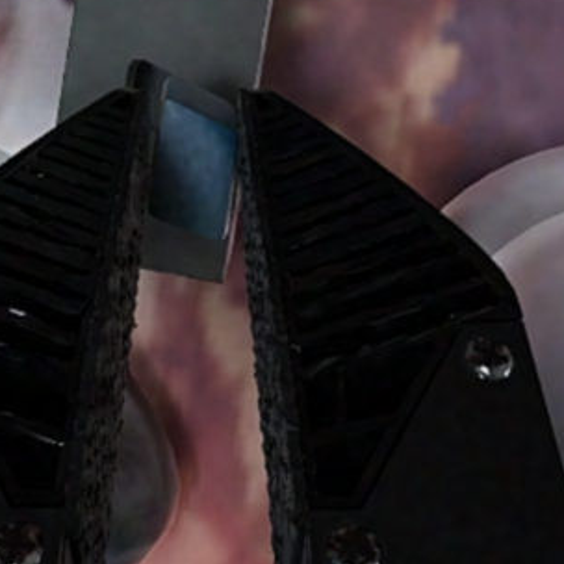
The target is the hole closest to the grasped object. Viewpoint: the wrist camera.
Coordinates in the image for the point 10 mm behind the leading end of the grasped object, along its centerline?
(194, 160)
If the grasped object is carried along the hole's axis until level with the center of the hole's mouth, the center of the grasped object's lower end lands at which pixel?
(204, 133)
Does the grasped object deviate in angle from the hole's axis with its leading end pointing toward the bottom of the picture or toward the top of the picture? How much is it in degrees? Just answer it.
13° up
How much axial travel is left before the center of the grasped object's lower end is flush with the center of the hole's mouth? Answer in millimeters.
Unclear from nearly end-on: roughly 10 to 27 mm. A look from the side would help.
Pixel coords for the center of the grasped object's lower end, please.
(195, 140)
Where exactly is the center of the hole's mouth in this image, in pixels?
(164, 135)
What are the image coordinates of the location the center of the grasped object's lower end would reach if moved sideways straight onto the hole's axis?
(151, 141)
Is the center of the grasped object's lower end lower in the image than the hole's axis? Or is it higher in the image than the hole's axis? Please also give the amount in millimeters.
0.3 mm higher
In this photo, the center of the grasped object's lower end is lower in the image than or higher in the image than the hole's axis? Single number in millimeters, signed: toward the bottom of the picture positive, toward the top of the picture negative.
-0.3
